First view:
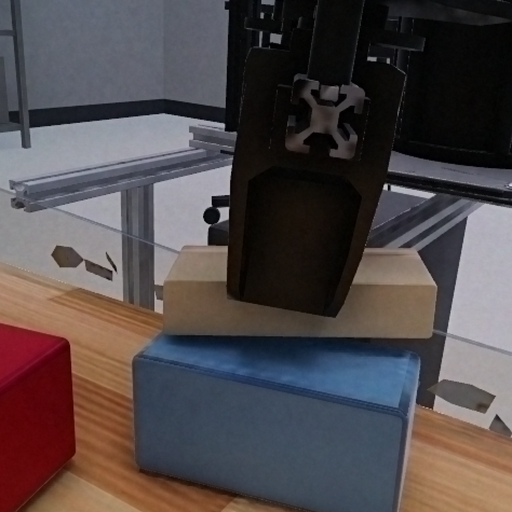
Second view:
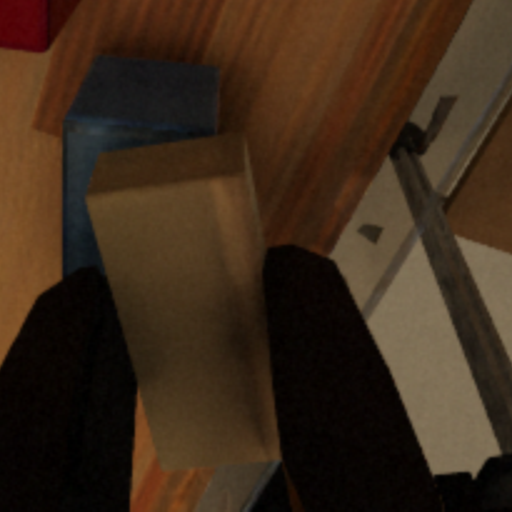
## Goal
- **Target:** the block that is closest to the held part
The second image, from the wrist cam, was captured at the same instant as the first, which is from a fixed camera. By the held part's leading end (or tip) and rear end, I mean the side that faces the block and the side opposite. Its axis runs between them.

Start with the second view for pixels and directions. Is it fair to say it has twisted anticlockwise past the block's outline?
Yes
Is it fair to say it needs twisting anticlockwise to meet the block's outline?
No
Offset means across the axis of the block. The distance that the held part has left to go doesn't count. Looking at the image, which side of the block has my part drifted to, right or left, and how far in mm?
Right, 13.8 mm
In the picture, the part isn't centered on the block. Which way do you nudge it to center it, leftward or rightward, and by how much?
Leftward, 13.8 mm
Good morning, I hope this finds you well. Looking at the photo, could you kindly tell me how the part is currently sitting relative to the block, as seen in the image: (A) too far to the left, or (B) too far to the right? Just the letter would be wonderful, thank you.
B
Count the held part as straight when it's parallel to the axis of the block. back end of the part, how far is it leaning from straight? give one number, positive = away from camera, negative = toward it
-3.5°
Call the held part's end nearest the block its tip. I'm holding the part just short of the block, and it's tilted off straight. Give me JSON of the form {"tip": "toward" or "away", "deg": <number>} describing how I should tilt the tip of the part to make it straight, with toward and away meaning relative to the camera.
{"tip": "toward", "deg": 3.5}
